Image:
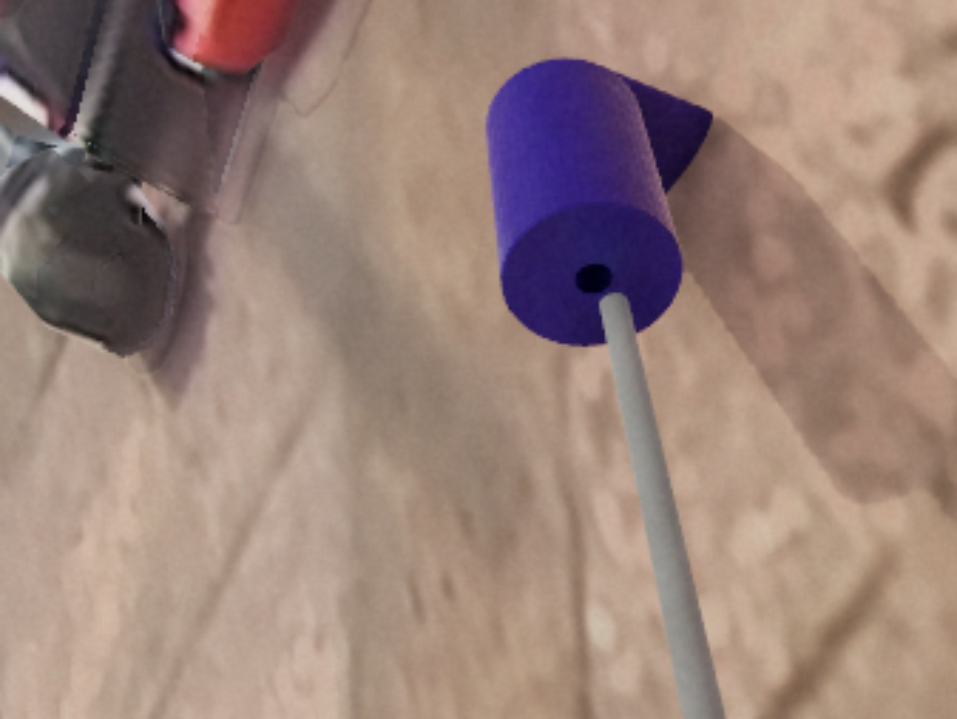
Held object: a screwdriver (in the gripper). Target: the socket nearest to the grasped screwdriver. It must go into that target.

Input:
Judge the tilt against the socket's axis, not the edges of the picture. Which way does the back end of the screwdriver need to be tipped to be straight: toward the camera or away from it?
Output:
The back end needs to be tipped away from the camera.

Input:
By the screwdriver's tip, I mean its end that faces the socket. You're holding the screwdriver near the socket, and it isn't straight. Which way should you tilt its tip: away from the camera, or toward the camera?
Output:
toward

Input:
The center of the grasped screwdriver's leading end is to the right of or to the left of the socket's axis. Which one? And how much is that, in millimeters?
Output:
2.7 mm right

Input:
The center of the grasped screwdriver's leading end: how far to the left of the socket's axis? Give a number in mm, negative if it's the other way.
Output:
-2.7

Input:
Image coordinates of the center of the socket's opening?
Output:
(593,279)

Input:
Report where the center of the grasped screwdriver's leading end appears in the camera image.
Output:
(614,304)

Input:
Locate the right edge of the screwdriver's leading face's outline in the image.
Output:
(628,301)

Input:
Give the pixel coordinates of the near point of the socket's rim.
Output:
(590,264)

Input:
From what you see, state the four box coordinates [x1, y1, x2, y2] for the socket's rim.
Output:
[574, 263, 612, 293]

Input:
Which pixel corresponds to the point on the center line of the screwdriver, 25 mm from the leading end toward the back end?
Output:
(634,397)

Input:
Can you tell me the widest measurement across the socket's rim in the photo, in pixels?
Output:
38

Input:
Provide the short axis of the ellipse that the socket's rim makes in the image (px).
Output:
29

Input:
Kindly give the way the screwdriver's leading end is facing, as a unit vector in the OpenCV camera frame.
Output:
[-0.20, -0.63, 0.75]

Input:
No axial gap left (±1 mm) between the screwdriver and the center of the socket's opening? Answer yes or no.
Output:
No

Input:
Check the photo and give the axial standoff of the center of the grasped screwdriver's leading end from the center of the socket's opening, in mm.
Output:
8.1

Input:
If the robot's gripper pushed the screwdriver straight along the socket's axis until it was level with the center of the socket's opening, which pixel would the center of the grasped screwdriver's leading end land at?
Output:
(608,276)

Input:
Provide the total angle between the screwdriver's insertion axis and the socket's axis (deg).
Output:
2.8
